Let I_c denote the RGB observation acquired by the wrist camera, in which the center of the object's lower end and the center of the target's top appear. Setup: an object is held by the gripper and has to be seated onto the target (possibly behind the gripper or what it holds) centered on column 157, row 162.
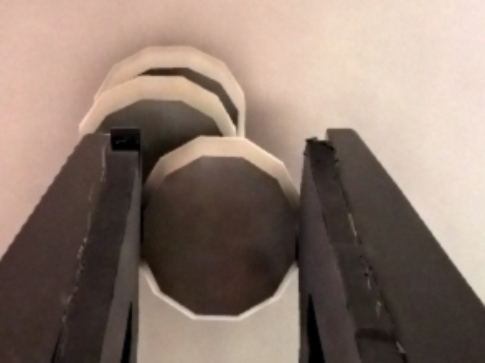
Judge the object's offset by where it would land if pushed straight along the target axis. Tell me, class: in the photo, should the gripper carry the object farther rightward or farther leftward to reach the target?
It should carry it farther leftward.

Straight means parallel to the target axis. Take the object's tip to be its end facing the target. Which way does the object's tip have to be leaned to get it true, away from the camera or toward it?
Toward

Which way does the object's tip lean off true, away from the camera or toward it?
Away

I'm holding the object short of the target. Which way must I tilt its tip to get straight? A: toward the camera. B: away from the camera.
A

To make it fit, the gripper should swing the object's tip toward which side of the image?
Left

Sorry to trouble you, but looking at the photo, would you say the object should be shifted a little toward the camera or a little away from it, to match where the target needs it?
toward
